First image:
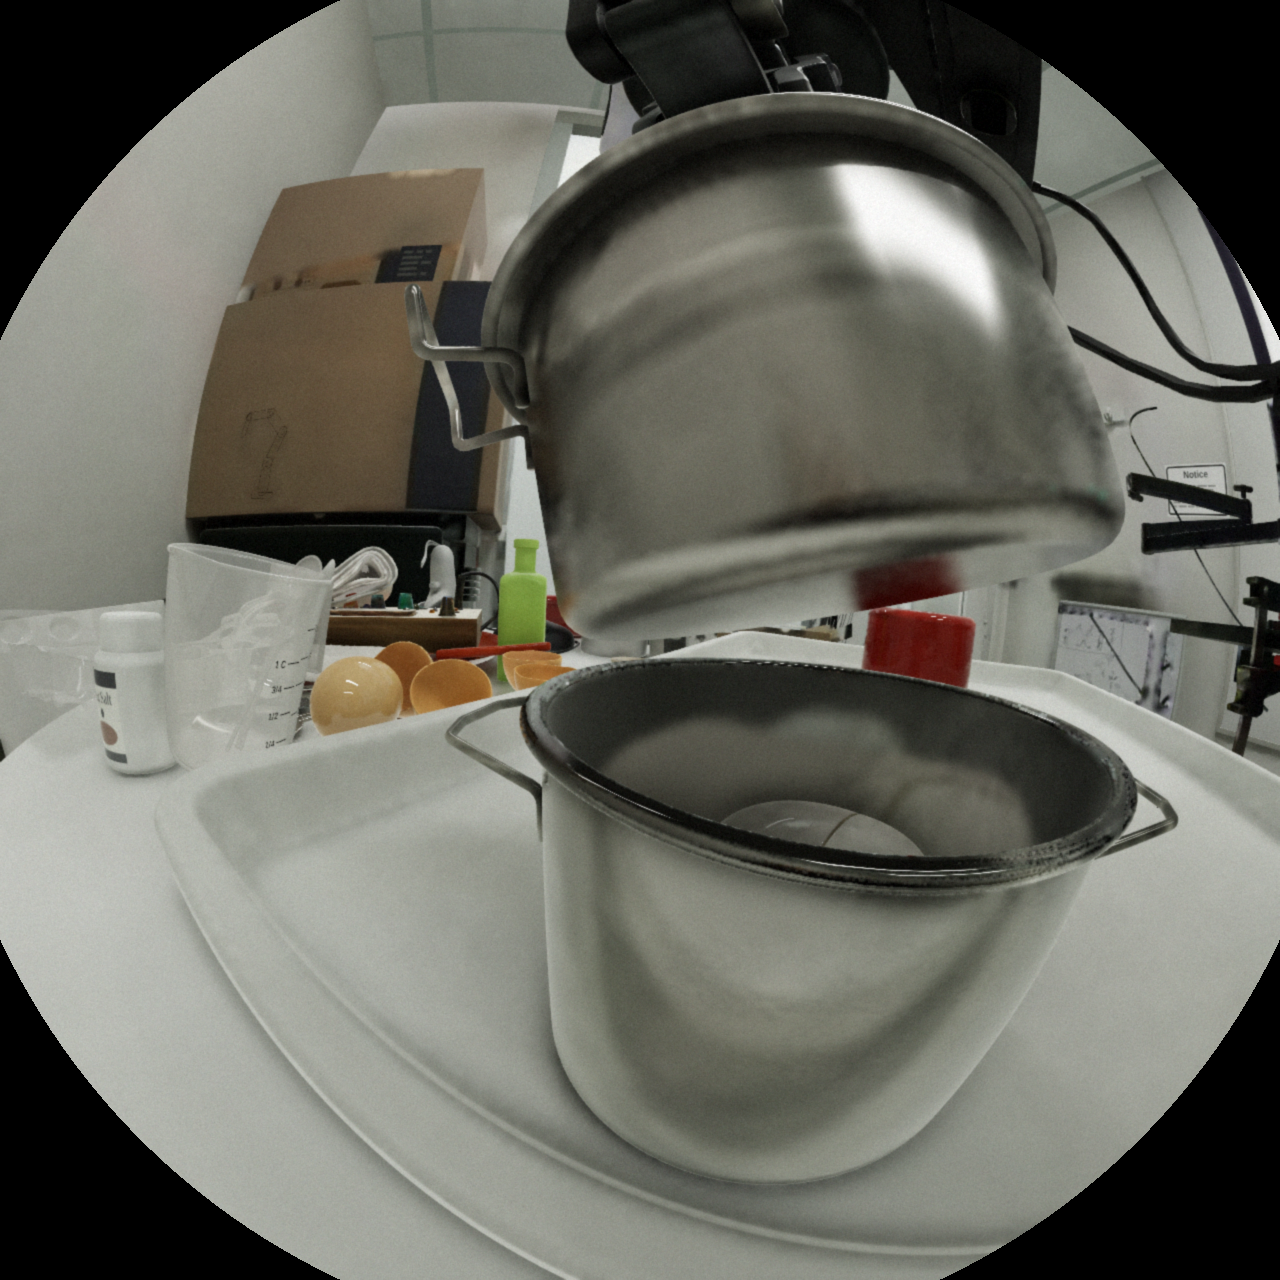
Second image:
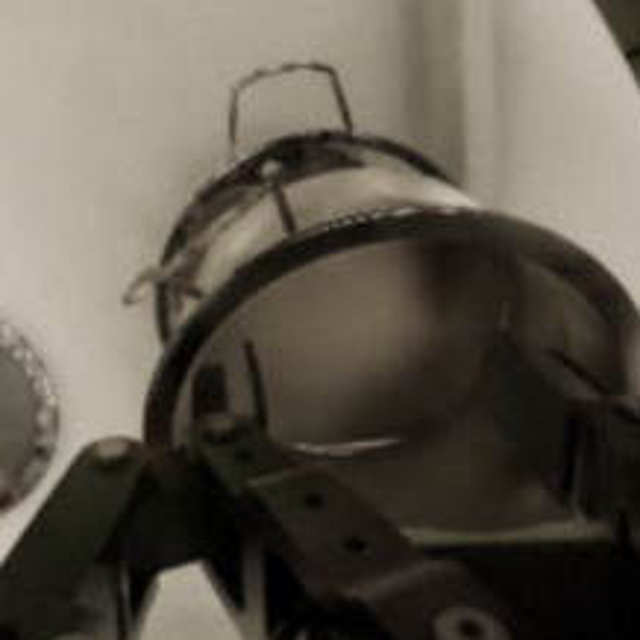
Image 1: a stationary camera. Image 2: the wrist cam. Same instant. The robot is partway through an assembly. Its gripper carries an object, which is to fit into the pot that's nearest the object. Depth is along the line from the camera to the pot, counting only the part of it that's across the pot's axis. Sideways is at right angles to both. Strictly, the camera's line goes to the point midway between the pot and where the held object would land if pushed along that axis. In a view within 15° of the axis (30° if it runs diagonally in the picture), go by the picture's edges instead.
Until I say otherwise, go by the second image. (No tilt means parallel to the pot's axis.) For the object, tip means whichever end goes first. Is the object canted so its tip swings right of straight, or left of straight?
Right

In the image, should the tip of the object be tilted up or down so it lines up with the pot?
down

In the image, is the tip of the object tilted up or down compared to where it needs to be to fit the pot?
up

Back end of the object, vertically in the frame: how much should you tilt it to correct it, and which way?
16°, up

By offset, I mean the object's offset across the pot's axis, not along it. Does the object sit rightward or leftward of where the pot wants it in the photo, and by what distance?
Rightward, 1.6 mm

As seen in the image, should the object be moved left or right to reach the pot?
Left

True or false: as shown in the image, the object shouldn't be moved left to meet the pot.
False
